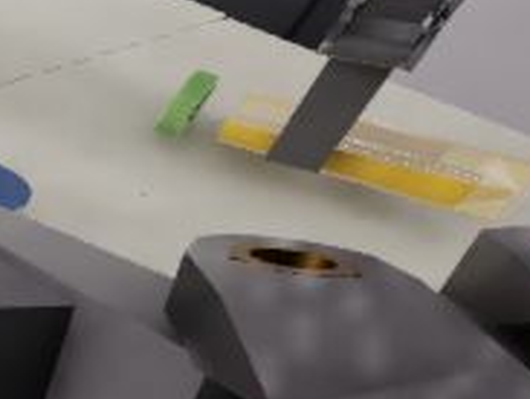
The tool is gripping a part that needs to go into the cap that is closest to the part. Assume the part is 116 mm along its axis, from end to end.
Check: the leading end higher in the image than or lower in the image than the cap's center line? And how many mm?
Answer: higher, 2.5 mm
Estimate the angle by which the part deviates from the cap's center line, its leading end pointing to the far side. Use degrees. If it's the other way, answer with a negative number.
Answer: 1
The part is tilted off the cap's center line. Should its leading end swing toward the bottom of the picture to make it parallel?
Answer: no
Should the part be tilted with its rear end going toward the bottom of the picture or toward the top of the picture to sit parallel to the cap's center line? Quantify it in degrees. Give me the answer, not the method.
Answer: down, 4°
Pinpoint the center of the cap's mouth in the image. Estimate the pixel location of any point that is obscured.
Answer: [197, 108]
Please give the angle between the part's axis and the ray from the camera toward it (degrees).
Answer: 87°
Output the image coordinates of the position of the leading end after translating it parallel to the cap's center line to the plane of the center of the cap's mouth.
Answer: [201, 103]
